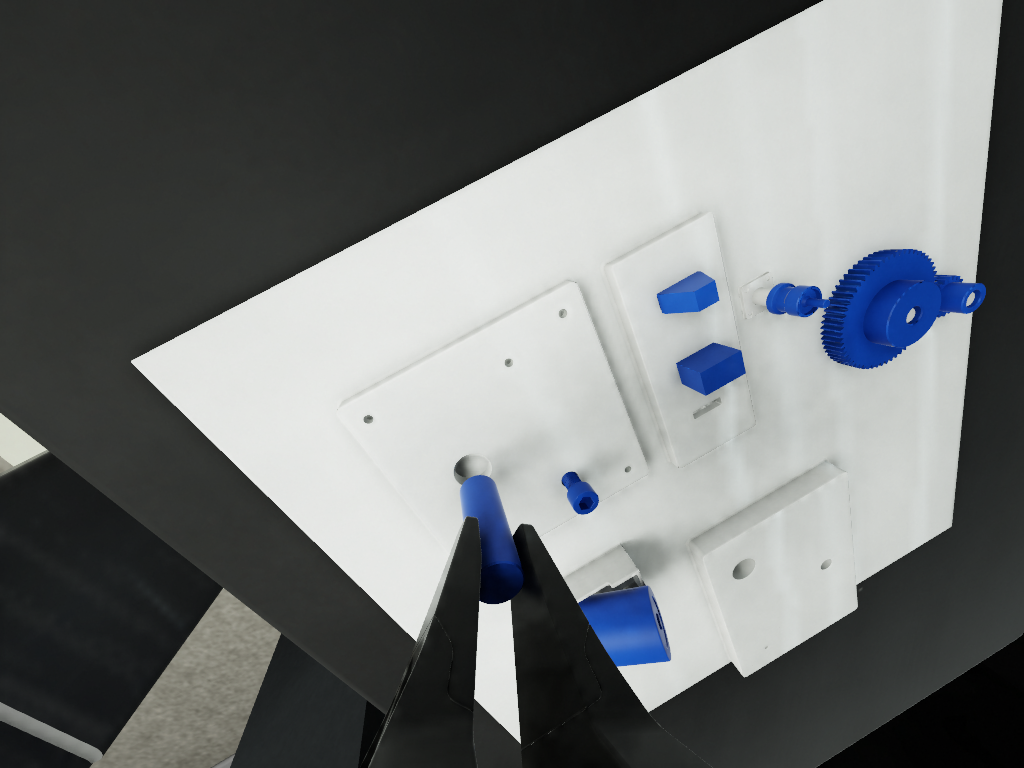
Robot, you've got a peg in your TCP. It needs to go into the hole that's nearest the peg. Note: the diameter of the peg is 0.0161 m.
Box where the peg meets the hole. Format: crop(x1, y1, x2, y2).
crop(370, 430, 560, 620)
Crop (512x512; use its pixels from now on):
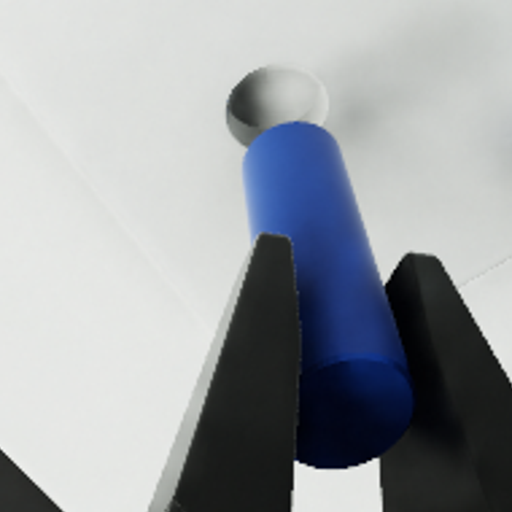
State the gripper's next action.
Swing the peg's back end 3 degrees further from the camera, pivoting on its leading end. Shift the peg 0.24 cm nearer to the camera. Then guide it straight in.
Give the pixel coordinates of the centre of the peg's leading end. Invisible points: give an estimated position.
(292, 165)
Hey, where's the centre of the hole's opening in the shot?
(277, 109)
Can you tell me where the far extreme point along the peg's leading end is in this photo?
(301, 206)
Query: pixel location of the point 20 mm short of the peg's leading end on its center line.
(310, 246)
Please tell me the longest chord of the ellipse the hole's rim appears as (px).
102
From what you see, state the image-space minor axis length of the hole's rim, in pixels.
85
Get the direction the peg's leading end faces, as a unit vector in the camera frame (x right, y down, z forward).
[-0.21, -0.28, 0.94]
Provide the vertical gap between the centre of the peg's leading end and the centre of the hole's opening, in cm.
1.23
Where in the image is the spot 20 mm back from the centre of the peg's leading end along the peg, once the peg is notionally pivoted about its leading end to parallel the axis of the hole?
(312, 251)
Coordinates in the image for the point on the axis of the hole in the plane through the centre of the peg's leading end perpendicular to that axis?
(287, 153)
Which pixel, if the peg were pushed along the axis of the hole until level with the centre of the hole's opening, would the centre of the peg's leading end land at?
(281, 121)
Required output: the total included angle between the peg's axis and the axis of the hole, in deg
3
